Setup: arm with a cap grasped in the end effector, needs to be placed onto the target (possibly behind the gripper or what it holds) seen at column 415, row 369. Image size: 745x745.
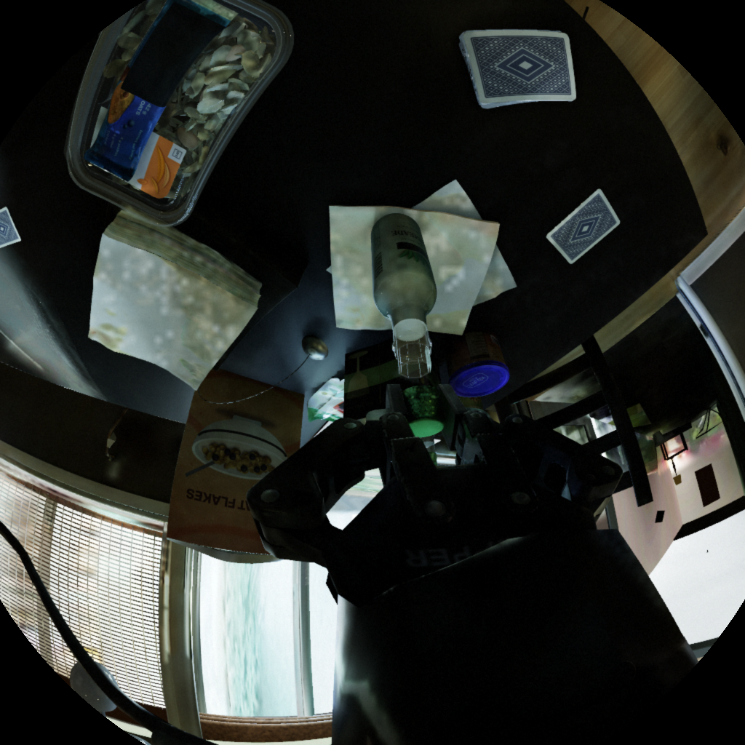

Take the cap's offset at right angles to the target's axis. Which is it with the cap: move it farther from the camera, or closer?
Move it farther from the camera, 3.0 mm.
